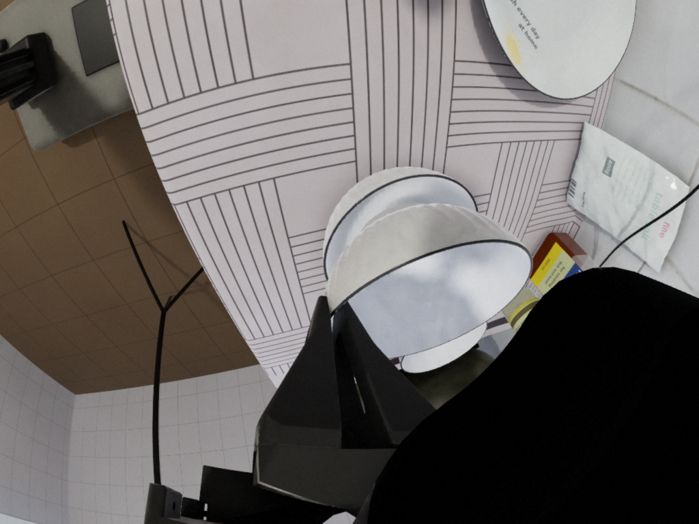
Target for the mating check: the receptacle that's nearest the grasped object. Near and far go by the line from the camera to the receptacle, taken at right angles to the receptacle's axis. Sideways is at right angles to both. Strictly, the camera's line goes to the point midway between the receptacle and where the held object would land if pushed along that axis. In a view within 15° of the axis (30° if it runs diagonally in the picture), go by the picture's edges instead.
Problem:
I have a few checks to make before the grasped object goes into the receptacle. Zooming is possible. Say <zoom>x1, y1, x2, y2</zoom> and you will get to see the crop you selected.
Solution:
<zoom>160, 30, 550, 420</zoom>
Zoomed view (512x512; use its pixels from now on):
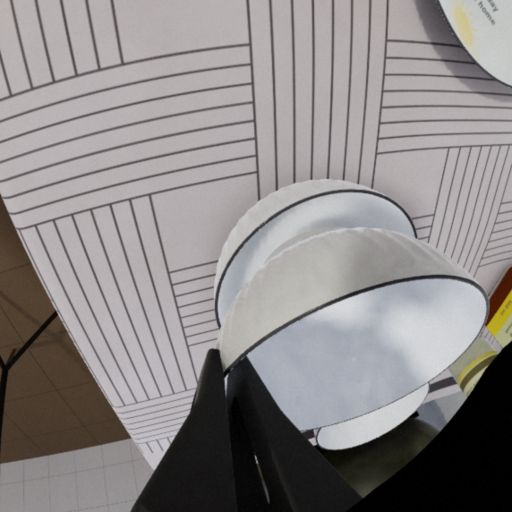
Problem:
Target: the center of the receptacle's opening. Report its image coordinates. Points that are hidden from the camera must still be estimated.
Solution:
(324, 289)
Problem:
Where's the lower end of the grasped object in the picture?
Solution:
(315, 270)
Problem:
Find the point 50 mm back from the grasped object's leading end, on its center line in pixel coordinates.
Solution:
(354, 363)
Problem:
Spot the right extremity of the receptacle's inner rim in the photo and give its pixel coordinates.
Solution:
(414, 232)
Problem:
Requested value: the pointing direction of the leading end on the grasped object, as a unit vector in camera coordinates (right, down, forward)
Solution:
[-0.22, -0.78, 0.58]
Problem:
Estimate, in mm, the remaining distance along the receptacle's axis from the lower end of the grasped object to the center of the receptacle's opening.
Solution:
8 mm
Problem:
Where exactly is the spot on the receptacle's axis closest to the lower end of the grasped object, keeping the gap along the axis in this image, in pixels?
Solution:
(330, 299)
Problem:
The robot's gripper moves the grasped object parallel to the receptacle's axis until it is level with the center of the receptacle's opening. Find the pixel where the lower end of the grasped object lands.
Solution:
(308, 260)
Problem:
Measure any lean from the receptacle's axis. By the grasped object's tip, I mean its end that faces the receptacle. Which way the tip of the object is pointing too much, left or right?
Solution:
It points too much to the right.
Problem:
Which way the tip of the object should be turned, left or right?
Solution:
It should be turned to the left.
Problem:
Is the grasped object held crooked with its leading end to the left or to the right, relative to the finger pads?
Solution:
left
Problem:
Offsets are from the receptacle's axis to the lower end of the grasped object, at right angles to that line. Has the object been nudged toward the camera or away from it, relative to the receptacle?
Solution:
Toward it
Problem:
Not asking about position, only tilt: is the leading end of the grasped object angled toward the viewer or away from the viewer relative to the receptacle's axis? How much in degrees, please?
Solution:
toward, 6°
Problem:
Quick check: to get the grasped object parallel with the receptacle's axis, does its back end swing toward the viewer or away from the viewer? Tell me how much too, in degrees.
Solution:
toward, 6°
